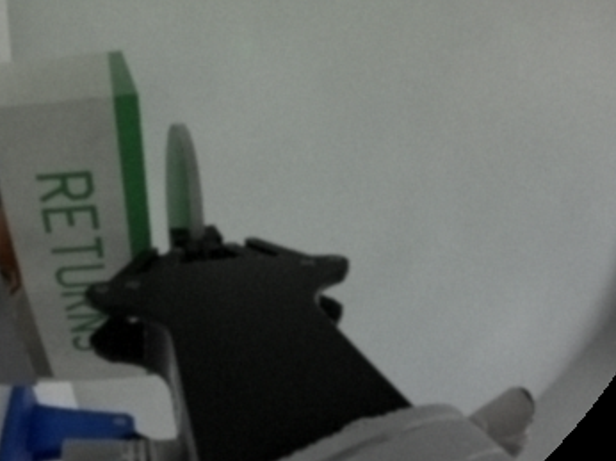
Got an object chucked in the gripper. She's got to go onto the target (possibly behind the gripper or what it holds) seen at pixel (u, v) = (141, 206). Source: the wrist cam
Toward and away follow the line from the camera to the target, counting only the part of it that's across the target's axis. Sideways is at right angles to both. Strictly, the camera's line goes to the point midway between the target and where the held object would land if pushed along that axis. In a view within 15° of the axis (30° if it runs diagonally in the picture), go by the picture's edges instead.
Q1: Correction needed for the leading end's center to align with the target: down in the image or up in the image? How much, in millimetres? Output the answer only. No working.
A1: Up, 7.1 mm
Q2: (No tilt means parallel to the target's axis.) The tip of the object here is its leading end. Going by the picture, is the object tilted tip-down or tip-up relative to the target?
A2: tip-up
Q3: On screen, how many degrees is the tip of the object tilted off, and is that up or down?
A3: 4.2°, up
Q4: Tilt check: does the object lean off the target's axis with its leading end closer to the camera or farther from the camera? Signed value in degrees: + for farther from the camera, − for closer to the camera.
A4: 0.0
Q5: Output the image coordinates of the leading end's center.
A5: [175, 214]
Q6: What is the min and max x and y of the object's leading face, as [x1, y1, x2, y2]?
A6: [165, 123, 191, 304]
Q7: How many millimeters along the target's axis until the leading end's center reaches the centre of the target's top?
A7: 17.8 mm
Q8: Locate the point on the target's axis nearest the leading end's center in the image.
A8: [171, 202]
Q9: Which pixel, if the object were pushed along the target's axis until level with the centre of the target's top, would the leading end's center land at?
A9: [144, 218]
